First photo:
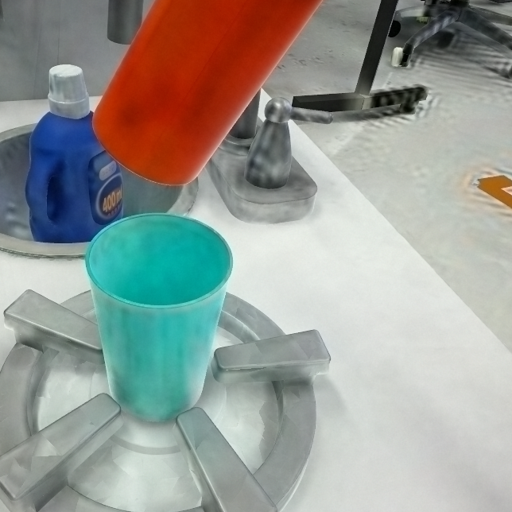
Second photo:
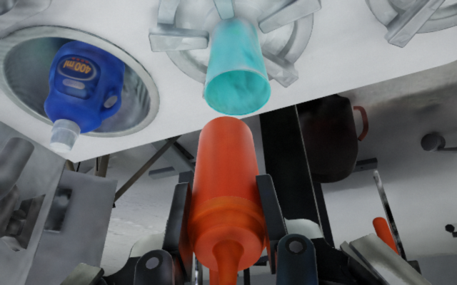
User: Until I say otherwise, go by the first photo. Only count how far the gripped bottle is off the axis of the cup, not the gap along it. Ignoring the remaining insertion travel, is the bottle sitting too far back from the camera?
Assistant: Yes.
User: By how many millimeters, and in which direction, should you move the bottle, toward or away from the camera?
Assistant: 9.7 mm toward the camera
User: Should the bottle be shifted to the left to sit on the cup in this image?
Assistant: No
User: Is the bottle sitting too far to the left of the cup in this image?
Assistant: Yes
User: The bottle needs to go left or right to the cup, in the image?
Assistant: Right
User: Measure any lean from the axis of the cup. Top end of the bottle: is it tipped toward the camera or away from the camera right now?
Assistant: toward
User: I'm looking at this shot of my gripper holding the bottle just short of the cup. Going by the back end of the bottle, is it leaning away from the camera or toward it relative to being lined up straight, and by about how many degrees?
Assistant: Toward the camera, 4°
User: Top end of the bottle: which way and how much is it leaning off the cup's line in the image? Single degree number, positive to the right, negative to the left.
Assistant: 26°
